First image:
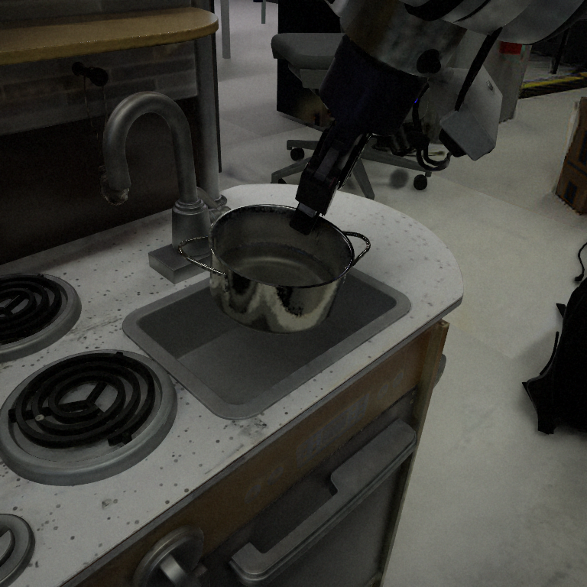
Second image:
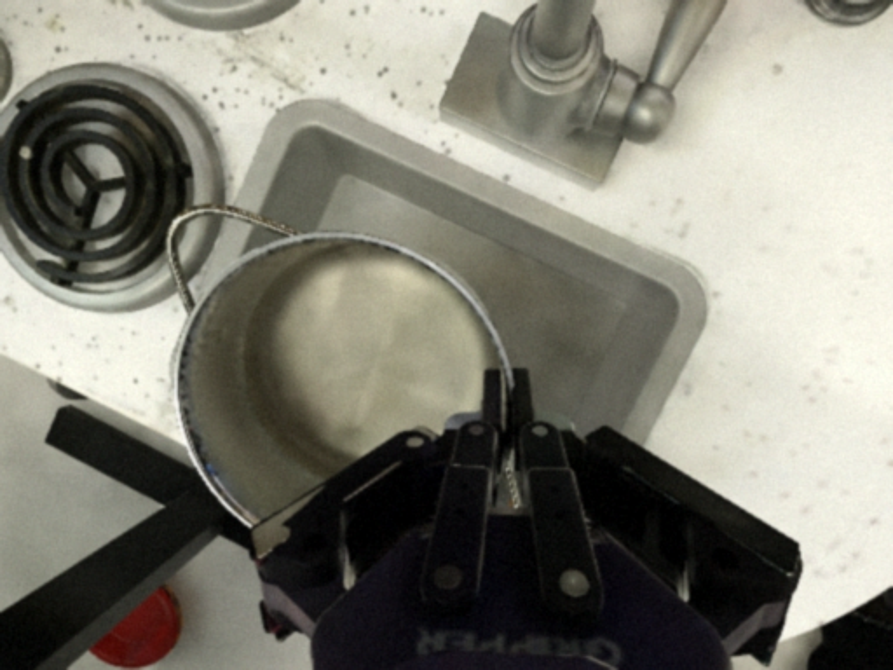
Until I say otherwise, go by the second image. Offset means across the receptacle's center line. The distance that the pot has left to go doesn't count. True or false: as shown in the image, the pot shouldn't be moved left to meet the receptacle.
True
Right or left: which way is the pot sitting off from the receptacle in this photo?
left
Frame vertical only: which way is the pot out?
Toward the bottom
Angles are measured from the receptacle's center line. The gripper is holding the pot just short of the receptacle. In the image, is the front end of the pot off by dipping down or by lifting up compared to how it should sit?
up
